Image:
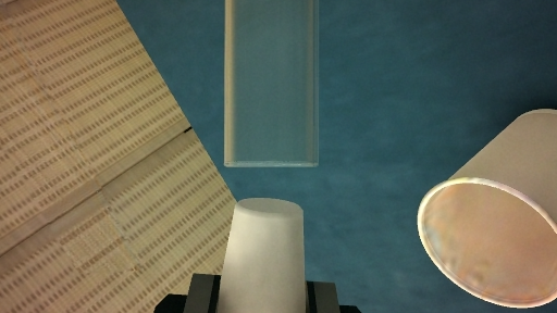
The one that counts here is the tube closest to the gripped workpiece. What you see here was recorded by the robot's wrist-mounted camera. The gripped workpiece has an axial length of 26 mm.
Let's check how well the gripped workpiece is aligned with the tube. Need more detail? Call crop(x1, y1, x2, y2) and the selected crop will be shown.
crop(160, 83, 390, 313)
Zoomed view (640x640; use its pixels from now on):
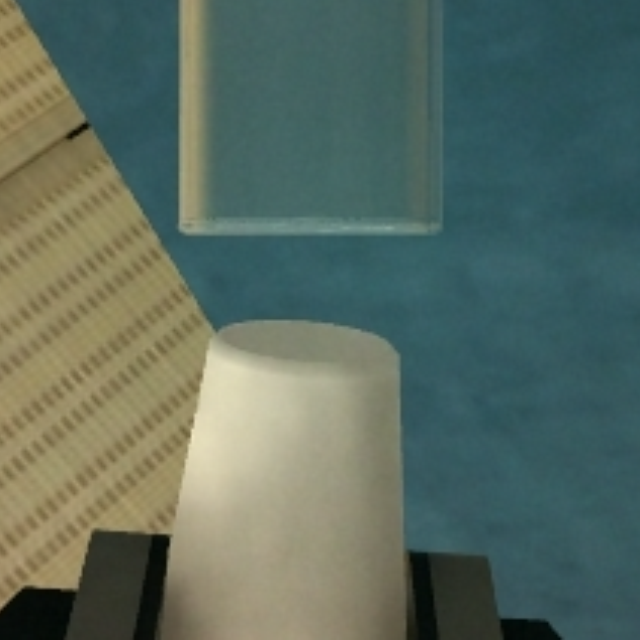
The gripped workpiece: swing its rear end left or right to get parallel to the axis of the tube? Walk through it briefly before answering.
Leading end at (305, 340)
20 mm back along its center line: (285, 577)
If it were straight, that would be at (304, 590)
The difference has a component of 19.5 px left
At about 12.41 px/mm, that's 19.5 / 12.41 = 1.6 mm
Its rear end leans asin(1.6 / 20) = 5° that way, so its leading end points right
Answer: right
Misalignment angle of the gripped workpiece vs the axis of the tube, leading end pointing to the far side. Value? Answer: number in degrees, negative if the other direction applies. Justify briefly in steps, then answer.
If it were straight, the gripped workpiece would be seen about 93° from end-on
It's seen about 103° from end-on
Its rear end leans 103 - 93 = 10° to the far side, so its leading end points to the near side
Answer: -10
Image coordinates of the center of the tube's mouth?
(310, 234)
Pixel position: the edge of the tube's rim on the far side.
(310, 234)
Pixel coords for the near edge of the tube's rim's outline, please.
(311, 233)
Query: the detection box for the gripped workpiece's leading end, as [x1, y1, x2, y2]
[208, 318, 400, 365]
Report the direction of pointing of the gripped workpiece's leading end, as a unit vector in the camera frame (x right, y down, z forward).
[0.08, -0.98, -0.16]
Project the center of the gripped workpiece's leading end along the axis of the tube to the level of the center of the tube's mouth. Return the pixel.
(305, 234)
